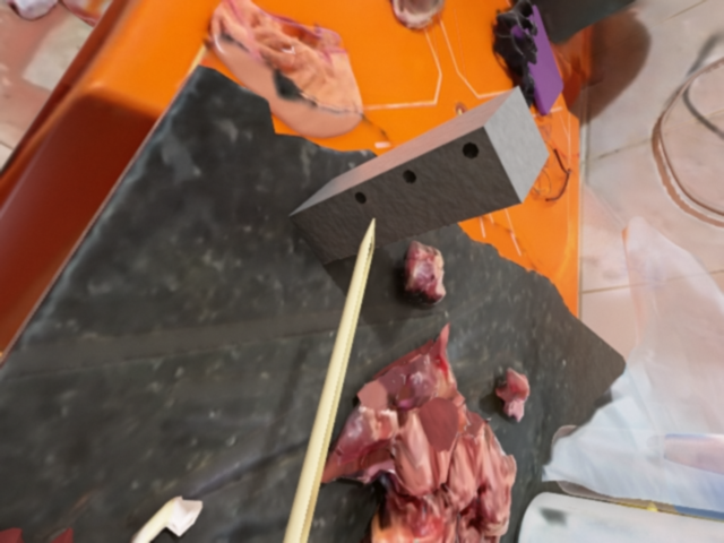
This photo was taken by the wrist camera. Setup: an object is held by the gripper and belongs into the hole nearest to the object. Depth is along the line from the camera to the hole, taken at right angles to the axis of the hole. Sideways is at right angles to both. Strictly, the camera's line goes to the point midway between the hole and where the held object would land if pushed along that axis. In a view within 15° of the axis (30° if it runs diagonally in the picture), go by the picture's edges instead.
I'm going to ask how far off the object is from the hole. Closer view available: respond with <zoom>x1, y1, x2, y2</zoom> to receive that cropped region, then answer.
<zoom>310, 150, 430, 270</zoom>
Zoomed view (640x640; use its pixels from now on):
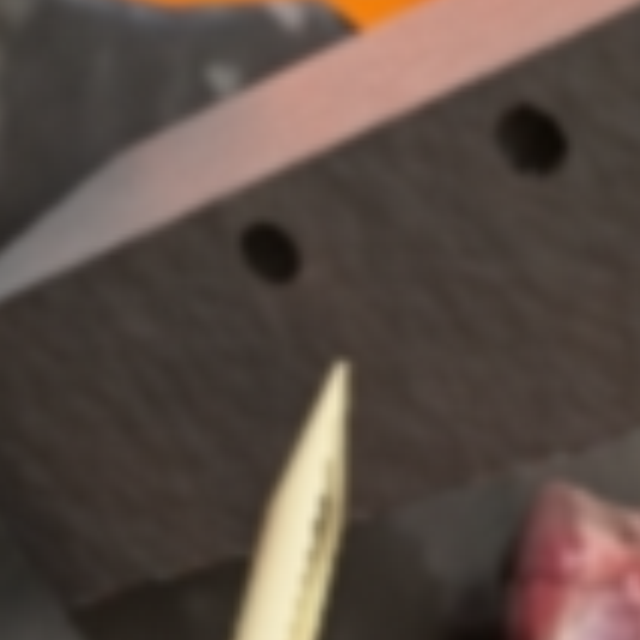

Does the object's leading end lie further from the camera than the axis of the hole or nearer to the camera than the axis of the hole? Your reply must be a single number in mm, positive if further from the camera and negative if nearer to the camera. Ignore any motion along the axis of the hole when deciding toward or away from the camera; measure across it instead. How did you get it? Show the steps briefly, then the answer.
Leading end at (341, 366), hole at (530, 141)
Gap along the axis ≈ 28.9 mm
Pushed straight in, it lands at (523, 173)
Its miss has a component of 27.4 px further from the camera
Scale that way ≈ 10.67 px/mm
Offset = 27.4 / 10.67 = 2.6 mm
Answer: +2.6

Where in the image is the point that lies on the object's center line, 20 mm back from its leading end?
(292, 566)

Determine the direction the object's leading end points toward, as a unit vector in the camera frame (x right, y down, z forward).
[0.17, -0.71, 0.68]

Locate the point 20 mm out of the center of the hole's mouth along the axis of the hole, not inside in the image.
(407, 270)

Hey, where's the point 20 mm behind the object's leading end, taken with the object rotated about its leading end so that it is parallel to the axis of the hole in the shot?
(188, 527)

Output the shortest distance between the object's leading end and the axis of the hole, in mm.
2.9 mm
